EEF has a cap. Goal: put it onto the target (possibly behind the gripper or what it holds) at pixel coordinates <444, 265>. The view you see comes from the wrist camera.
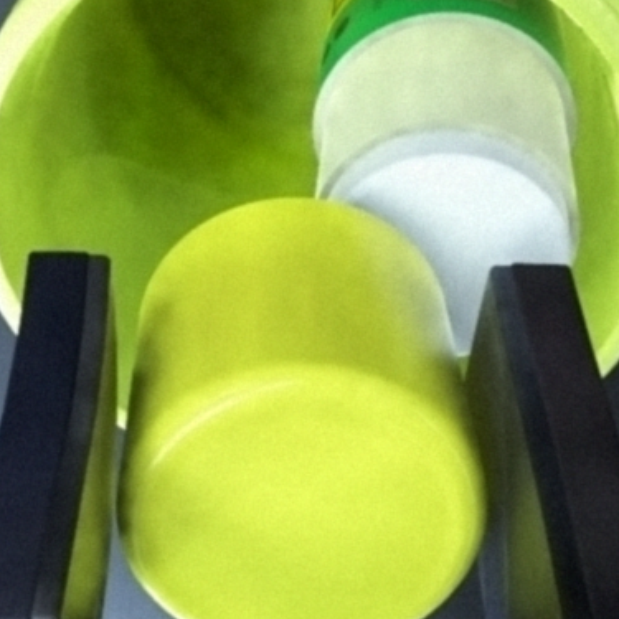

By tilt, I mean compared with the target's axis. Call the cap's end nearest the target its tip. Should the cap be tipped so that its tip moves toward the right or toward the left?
Its tip should move toward the right.
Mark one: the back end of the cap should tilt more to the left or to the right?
left
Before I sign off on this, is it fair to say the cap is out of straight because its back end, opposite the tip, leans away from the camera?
No
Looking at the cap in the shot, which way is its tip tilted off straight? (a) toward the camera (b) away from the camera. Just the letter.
b
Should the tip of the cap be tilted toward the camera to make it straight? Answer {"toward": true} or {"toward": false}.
{"toward": true}
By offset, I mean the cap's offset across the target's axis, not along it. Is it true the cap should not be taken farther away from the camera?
Yes
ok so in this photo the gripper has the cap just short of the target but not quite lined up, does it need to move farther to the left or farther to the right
farther to the right
